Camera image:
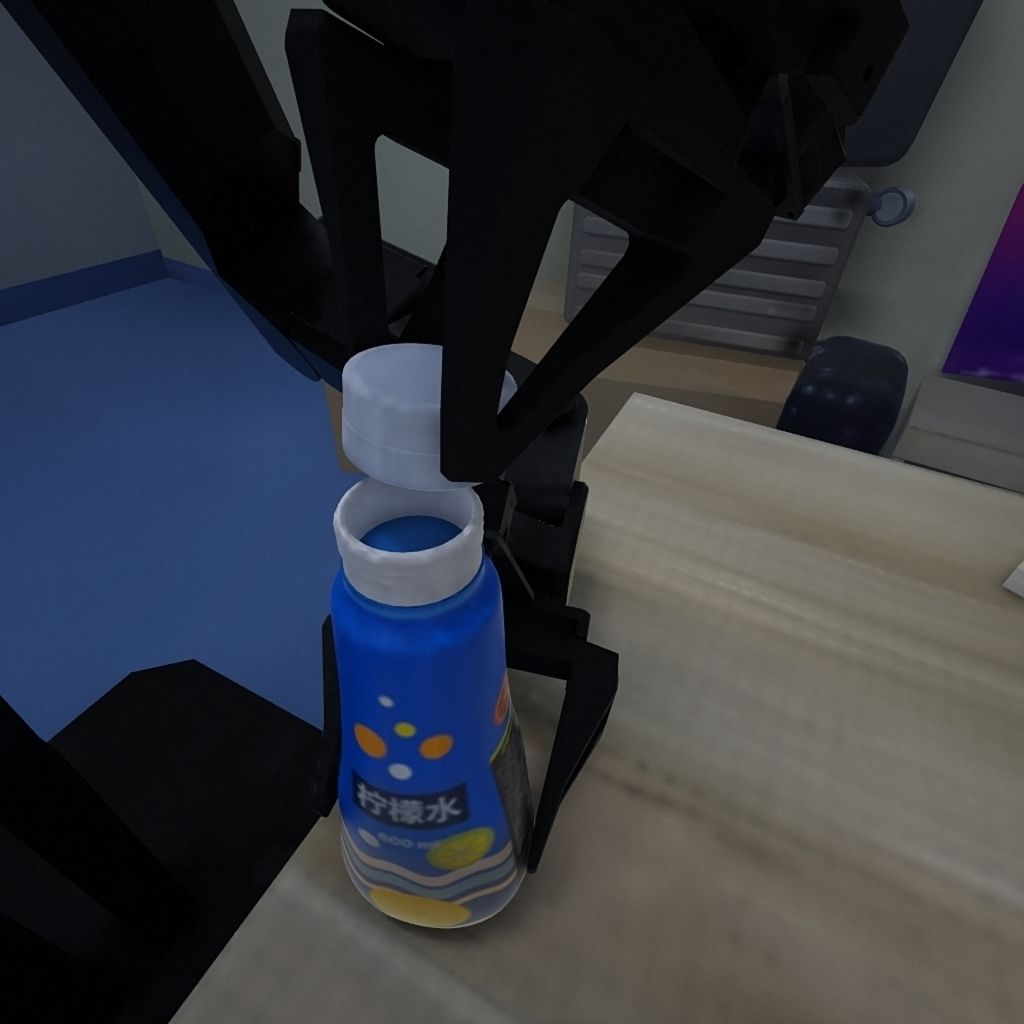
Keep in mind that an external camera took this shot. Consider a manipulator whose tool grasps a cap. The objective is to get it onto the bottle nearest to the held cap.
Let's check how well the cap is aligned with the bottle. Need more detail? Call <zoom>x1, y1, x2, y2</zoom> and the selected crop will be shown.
<zoom>290, 350, 570, 630</zoom>
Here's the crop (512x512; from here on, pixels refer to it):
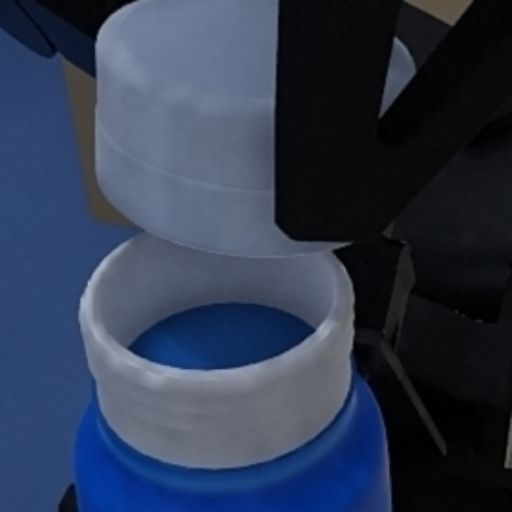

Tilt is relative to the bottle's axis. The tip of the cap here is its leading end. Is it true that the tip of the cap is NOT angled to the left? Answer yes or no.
no

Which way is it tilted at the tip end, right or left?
left

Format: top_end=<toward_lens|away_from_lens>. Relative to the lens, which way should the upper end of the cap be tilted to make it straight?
top_end=toward_lens

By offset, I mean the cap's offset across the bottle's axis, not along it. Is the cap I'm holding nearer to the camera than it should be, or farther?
It's farther than it should be.

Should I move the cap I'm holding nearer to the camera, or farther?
I should move it nearer.
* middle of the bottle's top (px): (217, 289)
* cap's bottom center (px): (250, 178)
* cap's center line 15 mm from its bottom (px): (258, 77)
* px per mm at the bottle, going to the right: 7.8
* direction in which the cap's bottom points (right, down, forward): [-0.15, 0.82, 0.56]
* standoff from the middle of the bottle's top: 6.0 mm
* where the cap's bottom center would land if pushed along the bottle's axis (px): (253, 213)
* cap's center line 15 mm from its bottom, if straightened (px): (244, 81)
